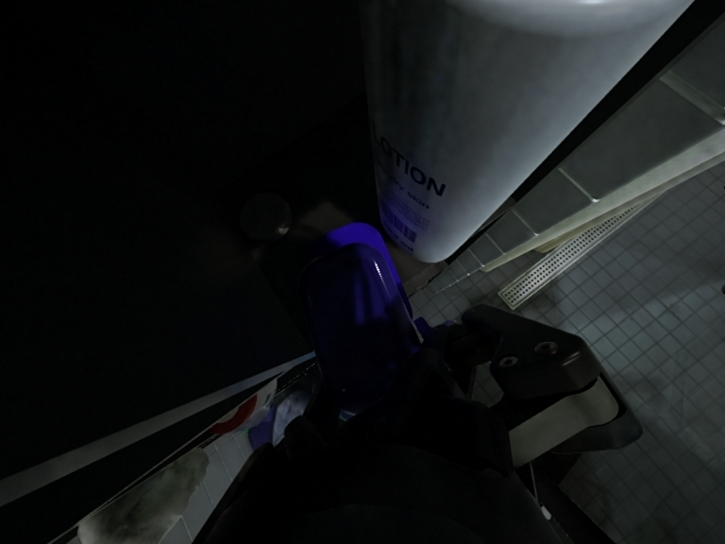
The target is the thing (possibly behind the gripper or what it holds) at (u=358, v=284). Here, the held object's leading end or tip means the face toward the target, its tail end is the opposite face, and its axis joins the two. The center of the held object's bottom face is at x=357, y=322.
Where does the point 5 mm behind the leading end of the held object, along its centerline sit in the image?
x=355, y=322
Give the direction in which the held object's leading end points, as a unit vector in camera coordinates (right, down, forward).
[0.22, 0.21, 0.95]
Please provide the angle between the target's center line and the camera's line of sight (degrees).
11°
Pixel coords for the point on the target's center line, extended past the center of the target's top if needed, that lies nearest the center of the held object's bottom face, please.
x=352, y=277
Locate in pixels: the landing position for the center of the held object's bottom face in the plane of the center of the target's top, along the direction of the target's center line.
x=362, y=322
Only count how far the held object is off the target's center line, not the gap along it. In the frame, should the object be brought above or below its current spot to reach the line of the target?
Above
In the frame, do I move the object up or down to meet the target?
up
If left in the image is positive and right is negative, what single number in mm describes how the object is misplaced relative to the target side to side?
-3.7 mm
